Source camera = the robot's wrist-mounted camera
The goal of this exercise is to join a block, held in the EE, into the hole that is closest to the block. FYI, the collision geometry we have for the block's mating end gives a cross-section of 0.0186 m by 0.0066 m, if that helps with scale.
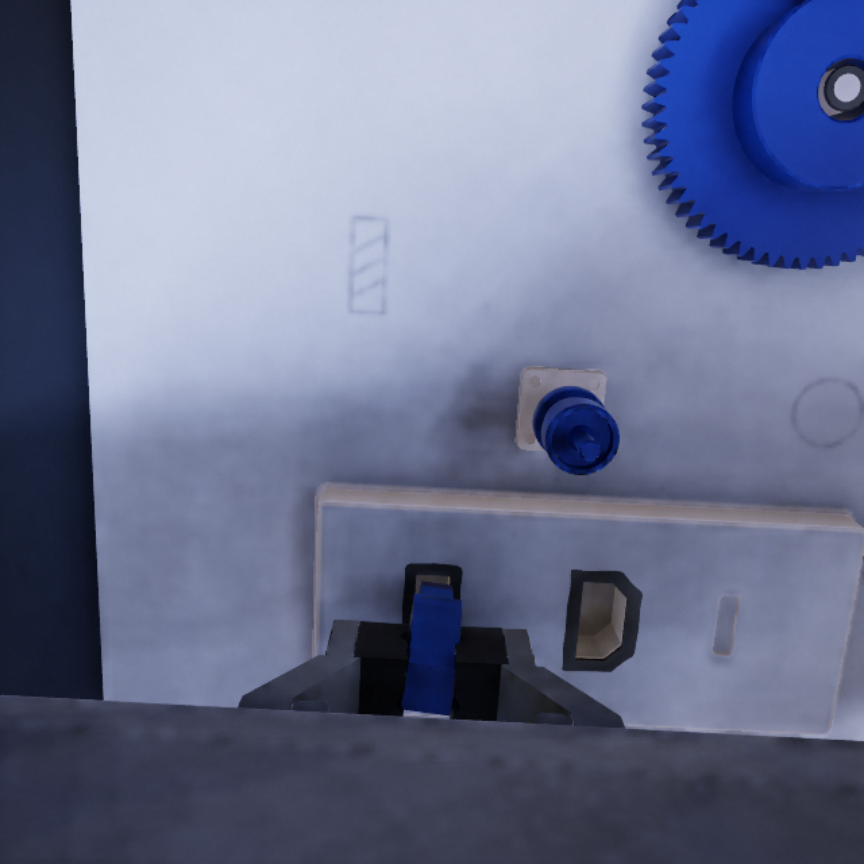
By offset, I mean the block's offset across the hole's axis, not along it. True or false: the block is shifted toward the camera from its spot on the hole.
True
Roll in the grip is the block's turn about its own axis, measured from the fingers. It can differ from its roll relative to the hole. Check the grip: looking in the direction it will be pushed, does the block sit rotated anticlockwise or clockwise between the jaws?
It sits rotated clockwise between the jaws.
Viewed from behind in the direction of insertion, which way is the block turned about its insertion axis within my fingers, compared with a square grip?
Clockwise
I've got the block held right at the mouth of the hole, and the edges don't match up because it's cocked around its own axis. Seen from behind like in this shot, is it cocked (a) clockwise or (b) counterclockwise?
a
